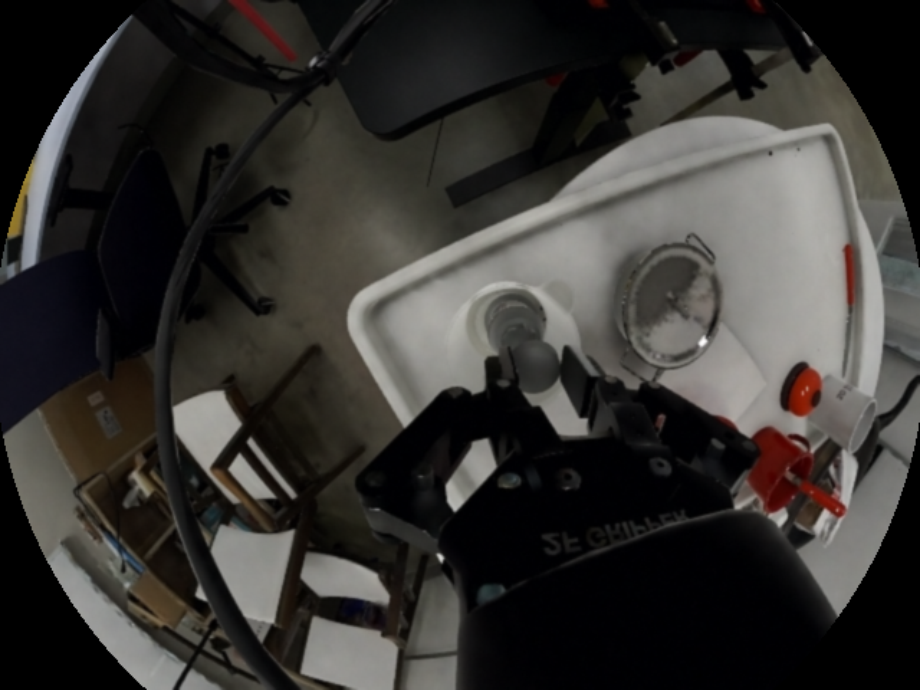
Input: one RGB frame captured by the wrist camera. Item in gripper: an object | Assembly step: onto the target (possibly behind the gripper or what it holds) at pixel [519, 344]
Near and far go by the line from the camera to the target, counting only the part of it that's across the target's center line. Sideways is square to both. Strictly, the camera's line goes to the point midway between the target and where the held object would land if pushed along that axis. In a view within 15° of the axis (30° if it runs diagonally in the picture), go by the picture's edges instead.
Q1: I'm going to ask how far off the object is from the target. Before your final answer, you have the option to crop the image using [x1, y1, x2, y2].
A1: [420, 270, 570, 420]
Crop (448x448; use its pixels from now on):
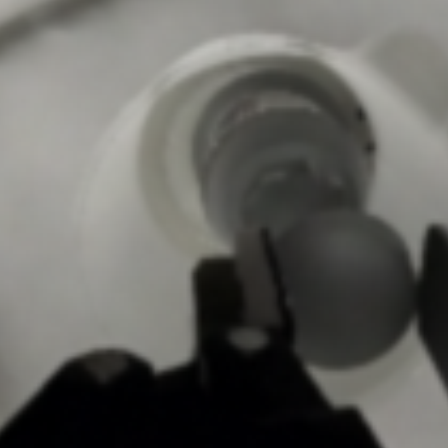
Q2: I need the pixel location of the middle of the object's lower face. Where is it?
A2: (335, 284)
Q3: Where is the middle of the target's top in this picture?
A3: (296, 221)
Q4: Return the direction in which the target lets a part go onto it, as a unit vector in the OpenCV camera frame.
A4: [0.08, -0.29, 0.95]
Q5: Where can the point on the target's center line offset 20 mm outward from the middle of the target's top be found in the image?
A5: (306, 252)
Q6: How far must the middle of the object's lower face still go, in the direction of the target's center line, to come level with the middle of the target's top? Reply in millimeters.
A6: Hard to tell from this far: probably 8 to 29 mm. A closer look would settle it.
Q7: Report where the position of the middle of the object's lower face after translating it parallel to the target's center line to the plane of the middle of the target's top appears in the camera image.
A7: (320, 241)
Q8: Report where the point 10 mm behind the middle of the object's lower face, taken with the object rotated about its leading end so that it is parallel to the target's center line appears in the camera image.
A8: (343, 304)
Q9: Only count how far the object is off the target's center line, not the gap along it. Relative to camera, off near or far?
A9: Far
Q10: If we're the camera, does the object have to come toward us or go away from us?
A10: toward us
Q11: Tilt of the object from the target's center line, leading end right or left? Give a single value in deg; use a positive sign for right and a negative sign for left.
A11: -1.2
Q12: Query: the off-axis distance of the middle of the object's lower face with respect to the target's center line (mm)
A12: 6.8
